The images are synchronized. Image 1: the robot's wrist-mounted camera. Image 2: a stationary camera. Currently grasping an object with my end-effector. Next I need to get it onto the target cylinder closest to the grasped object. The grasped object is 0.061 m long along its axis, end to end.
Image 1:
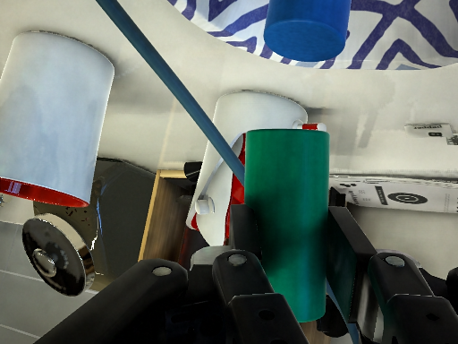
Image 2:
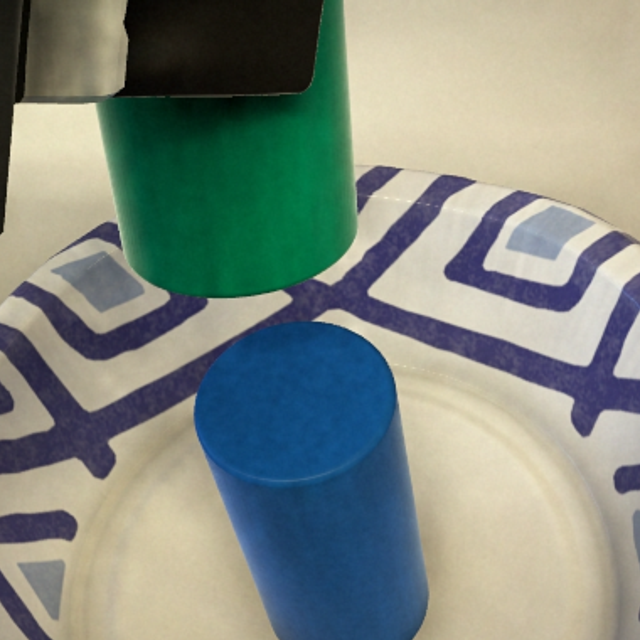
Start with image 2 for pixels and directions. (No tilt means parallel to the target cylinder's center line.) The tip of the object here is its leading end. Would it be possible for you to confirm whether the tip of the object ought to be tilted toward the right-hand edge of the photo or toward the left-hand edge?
It ought to be tilted toward the right-hand edge.
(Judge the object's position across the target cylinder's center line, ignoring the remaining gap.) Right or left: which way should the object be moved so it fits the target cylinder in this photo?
right
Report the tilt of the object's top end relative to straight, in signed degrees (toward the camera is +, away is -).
-14.8°
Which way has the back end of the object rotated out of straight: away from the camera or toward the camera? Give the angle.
Away from the camera, 14.8°
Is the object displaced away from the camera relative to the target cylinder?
No
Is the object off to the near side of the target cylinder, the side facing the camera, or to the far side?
near
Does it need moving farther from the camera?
Yes.
